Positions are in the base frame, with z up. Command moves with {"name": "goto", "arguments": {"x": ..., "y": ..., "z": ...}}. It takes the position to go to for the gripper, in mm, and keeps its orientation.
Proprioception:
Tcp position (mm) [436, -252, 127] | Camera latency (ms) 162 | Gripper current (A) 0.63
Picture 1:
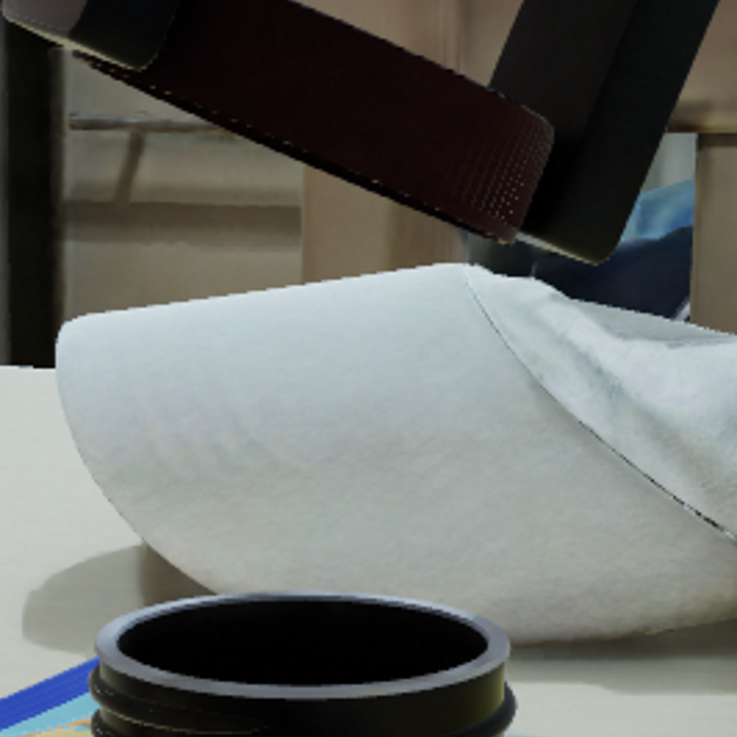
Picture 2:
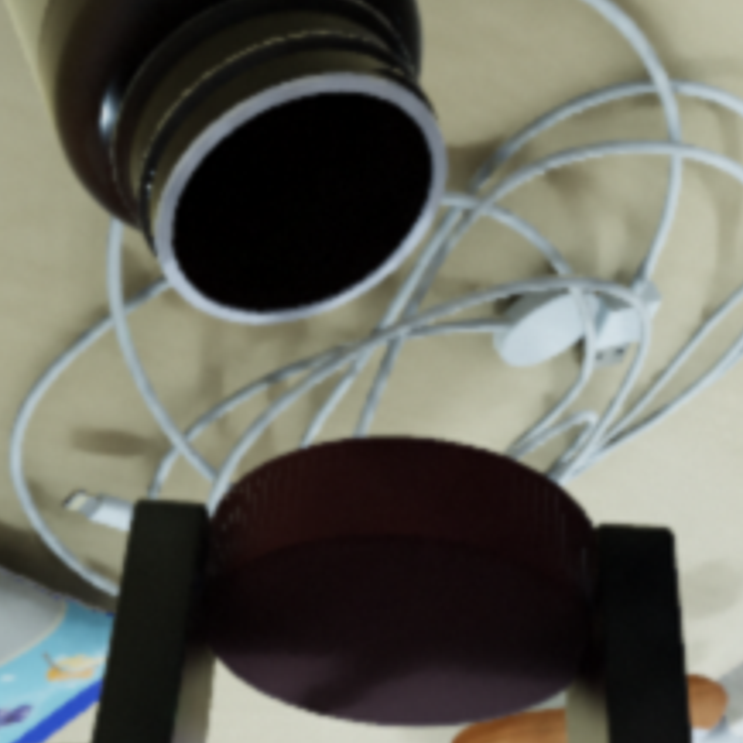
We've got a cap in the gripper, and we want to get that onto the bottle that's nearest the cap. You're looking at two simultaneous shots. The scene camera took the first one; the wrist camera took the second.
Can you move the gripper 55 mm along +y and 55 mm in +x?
{"name": "goto", "arguments": {"x": 491, "y": -197, "z": 127}}
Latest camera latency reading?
162 ms
